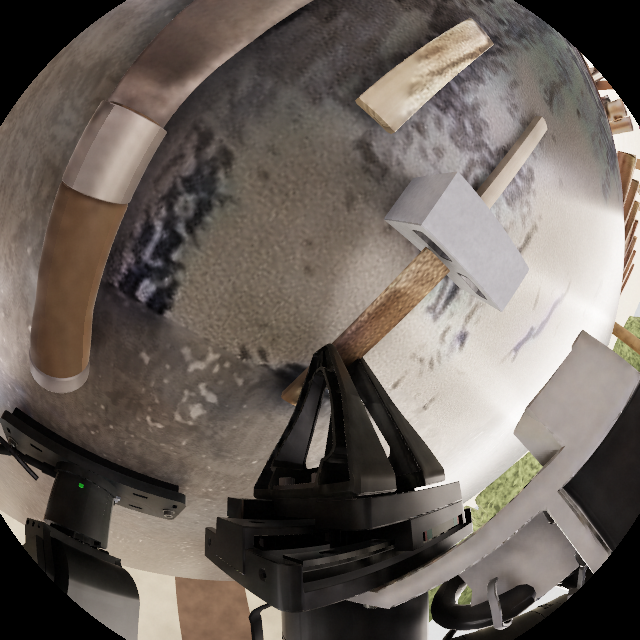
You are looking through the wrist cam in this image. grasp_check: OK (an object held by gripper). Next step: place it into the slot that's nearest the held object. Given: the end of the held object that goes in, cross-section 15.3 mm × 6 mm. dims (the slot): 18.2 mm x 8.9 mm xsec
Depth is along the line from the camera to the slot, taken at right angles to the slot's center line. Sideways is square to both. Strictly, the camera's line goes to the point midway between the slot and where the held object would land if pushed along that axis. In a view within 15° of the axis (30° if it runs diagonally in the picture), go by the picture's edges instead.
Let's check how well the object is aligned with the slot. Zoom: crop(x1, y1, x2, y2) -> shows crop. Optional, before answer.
crop(330, 210, 510, 390)
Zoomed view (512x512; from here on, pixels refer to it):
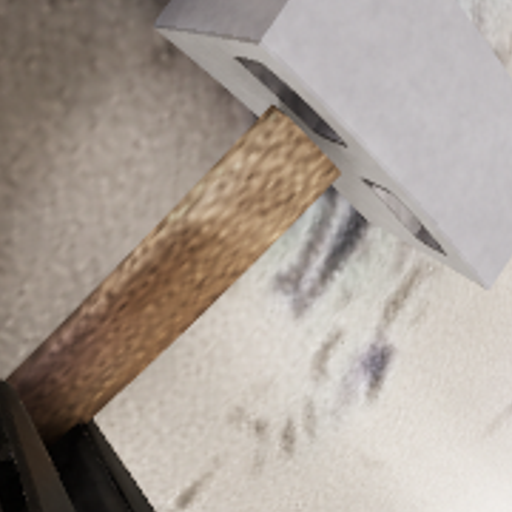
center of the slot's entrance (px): (293, 102)
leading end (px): (309, 138)
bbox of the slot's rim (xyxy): [242, 61, 339, 141]
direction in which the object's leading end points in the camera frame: [0.60, -0.67, -0.45]
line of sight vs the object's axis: 88.6°
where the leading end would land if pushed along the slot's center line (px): (317, 127)
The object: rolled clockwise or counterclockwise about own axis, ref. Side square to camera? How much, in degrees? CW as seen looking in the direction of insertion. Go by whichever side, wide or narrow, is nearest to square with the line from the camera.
clockwise, 30.0°
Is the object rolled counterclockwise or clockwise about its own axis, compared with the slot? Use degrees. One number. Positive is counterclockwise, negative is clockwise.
2.7
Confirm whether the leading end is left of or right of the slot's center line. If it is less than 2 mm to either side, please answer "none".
right
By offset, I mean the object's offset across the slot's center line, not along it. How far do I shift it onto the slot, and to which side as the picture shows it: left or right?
5.0 mm to the left
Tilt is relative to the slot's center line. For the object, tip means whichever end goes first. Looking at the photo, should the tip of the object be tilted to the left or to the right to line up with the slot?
To the left.
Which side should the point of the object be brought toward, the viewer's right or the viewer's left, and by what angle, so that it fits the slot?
The viewer's left, 7.7°
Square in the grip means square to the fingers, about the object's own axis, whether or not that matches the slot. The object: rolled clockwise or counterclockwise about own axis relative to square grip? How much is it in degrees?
counterclockwise, 13.0°
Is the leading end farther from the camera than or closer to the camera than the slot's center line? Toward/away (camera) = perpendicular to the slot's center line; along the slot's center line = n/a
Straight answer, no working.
farther
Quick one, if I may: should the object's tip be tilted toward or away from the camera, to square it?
Away
